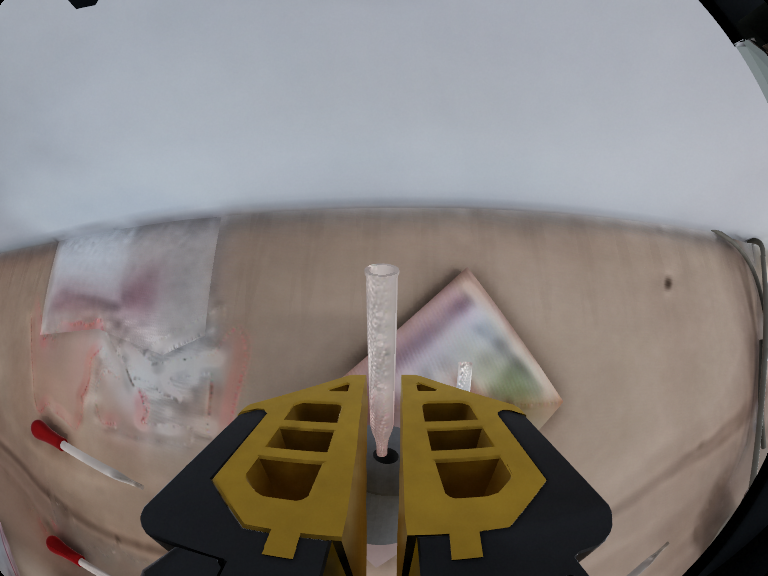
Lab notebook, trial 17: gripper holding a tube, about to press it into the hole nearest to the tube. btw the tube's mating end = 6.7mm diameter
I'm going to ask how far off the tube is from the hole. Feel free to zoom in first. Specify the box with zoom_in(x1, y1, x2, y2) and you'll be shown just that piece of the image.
zoom_in(320, 380, 440, 500)
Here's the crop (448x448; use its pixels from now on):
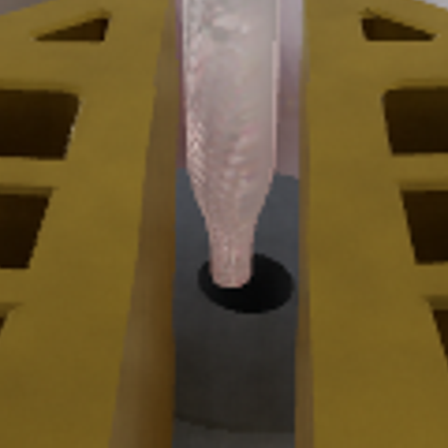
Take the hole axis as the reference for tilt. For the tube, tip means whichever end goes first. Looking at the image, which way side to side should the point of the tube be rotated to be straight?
Left
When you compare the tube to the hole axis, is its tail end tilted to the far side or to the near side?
Near side
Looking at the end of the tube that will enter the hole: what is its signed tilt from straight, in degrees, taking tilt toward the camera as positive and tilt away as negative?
-13.8°
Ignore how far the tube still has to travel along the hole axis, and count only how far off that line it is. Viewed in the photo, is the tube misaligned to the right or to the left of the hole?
Left
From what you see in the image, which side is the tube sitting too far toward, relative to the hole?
The left
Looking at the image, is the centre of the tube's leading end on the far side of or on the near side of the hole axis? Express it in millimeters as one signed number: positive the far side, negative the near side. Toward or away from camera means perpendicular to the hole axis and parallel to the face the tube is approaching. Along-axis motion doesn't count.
-1.8
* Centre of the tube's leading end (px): x=231, y=272
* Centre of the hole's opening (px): x=245, y=281
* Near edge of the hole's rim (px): x=240, y=313
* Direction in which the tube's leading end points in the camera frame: [0.00, 0.90, 0.43]
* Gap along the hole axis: 2.4 mm
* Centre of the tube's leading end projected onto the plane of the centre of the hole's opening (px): x=228, y=292
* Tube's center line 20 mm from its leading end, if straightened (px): x=261, y=81
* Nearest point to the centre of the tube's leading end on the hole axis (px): x=249, y=261
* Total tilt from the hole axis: 14.6°
